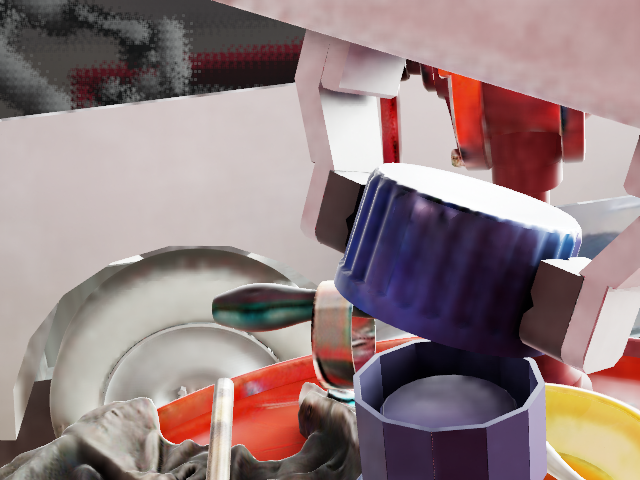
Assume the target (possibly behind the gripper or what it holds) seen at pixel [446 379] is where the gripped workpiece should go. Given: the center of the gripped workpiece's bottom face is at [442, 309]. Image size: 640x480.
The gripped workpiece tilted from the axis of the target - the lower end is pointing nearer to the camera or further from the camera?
Nearer

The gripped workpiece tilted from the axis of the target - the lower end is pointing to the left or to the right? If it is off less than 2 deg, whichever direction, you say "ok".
Left

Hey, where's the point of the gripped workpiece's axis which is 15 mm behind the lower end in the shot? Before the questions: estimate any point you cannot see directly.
[462, 244]

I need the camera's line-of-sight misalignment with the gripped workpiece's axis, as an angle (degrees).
75

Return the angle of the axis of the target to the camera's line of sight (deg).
61

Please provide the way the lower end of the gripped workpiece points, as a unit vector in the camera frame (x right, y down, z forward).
[-0.26, 0.94, 0.23]

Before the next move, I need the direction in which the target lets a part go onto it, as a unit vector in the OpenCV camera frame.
[0.10, 0.93, 0.35]

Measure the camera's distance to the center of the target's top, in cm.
22.1 cm

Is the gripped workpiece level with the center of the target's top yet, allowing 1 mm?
No

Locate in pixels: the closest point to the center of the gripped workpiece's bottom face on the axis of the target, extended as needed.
[442, 309]

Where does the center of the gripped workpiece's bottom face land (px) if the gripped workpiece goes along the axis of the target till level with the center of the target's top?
[446, 379]

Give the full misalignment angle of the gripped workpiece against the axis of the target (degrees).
22
